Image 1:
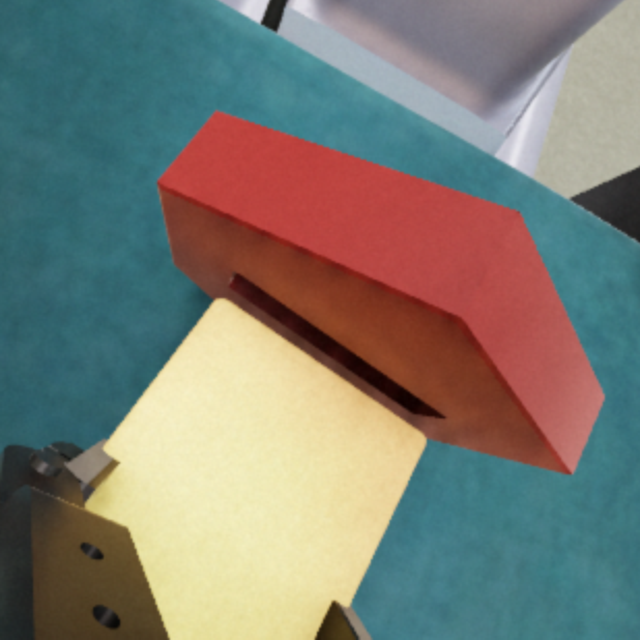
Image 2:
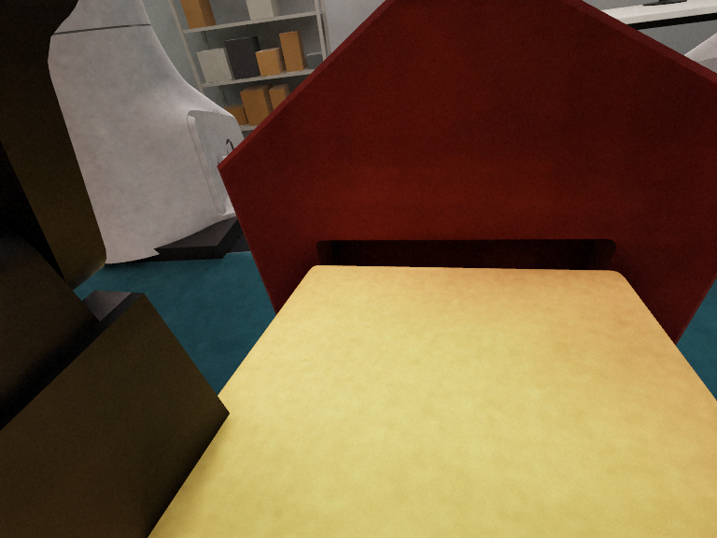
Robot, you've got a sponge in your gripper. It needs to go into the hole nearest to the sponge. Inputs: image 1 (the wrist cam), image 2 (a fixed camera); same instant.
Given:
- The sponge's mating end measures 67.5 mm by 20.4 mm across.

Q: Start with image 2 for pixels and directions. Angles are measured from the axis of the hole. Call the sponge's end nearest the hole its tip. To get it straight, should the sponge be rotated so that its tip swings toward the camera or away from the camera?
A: Toward the camera
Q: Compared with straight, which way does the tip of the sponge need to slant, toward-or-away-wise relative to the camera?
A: Toward the camera
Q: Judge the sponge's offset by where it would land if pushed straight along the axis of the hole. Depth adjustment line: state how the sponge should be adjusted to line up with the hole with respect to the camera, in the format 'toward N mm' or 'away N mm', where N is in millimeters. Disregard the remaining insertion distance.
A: toward 2.2 mm
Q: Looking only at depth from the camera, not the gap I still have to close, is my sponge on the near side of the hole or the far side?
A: It's on the far side.
